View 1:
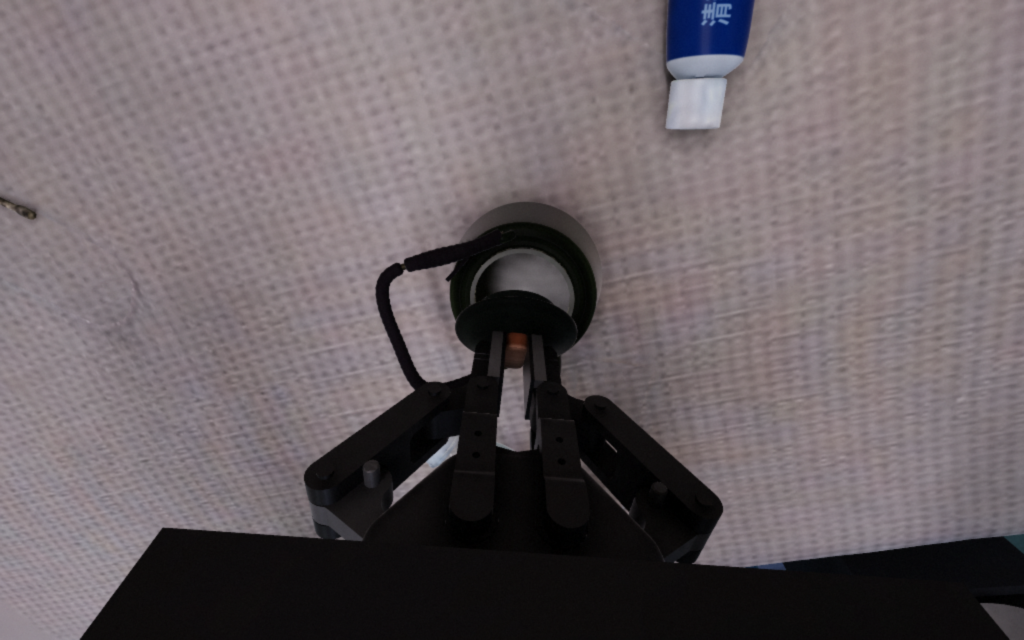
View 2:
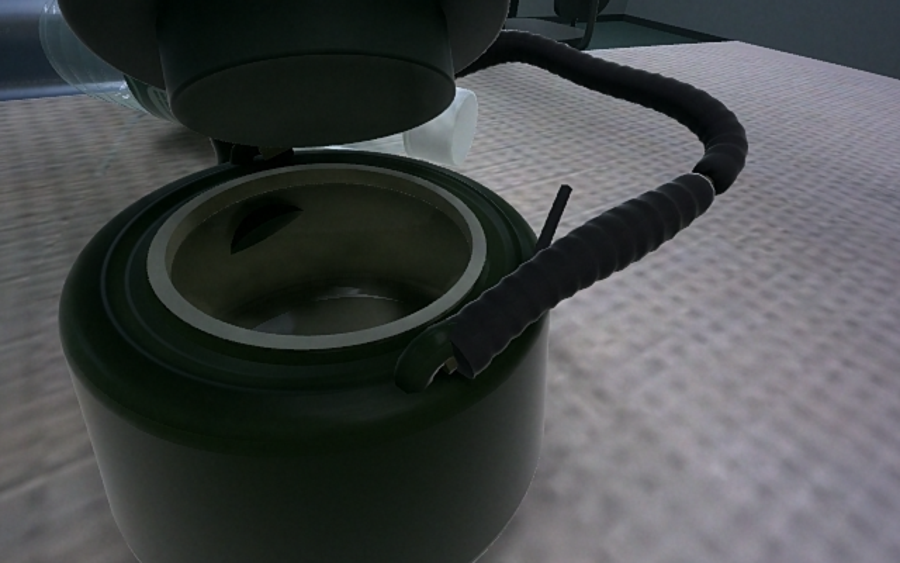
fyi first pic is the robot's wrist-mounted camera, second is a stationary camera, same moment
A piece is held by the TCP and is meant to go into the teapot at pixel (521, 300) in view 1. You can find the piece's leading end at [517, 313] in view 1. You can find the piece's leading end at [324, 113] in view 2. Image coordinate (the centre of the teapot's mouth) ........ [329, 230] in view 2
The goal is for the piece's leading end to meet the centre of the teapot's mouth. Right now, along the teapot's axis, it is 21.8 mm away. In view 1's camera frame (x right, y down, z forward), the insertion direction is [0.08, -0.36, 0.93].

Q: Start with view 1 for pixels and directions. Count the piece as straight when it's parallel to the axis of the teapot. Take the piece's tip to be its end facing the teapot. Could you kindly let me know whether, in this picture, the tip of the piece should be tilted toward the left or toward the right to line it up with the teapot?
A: The tip should be tilted toward the right.
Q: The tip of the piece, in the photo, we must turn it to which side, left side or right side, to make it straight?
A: right
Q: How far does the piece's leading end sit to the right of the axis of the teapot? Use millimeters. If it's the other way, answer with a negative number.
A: -1.0
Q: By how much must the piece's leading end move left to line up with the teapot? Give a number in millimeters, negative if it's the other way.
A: -1.0
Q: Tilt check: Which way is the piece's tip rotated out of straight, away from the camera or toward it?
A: The tip is rotated 36° toward the camera.
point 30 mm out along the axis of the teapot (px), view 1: [517, 319]
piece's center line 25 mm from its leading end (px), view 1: [514, 356]
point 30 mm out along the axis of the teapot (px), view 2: [312, 56]
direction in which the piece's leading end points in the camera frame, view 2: [0.14, 0.99, 0.07]
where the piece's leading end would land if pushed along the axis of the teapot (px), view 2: [334, 230]
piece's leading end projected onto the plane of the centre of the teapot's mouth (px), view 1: [519, 300]
